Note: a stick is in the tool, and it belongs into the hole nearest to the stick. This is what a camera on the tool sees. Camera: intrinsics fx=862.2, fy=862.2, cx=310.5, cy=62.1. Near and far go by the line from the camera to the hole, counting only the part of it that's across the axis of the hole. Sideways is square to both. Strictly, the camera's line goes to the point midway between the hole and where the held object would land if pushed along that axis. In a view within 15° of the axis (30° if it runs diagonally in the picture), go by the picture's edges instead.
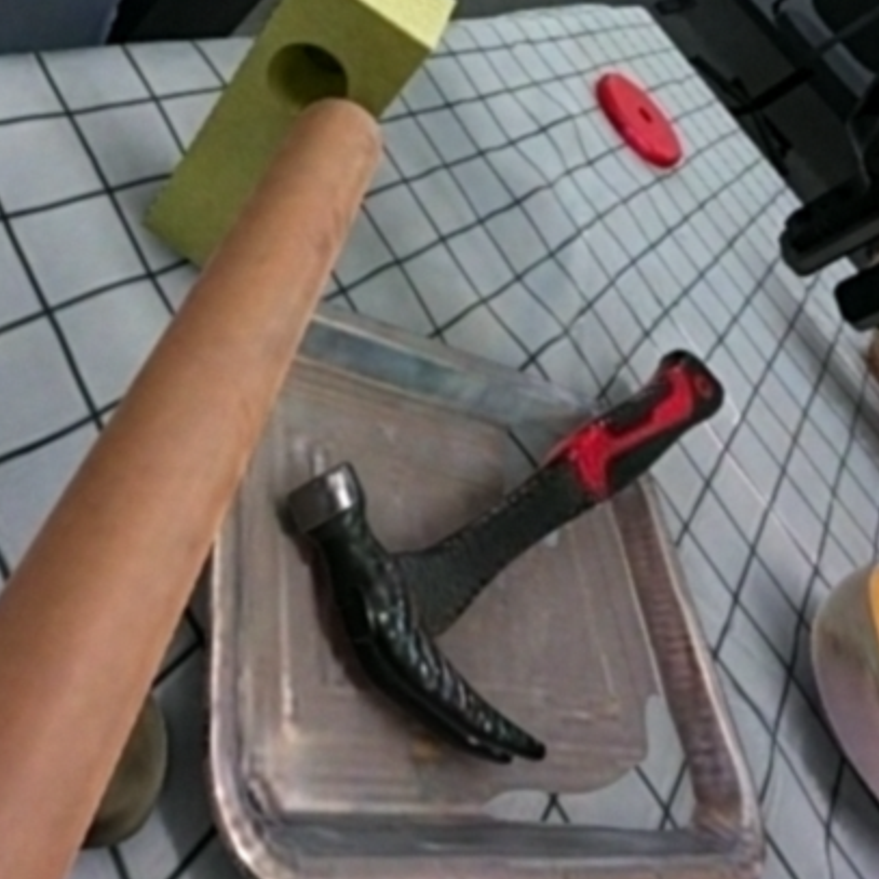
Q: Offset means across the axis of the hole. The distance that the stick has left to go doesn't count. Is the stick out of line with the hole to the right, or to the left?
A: right
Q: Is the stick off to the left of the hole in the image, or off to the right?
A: It's off to the right.
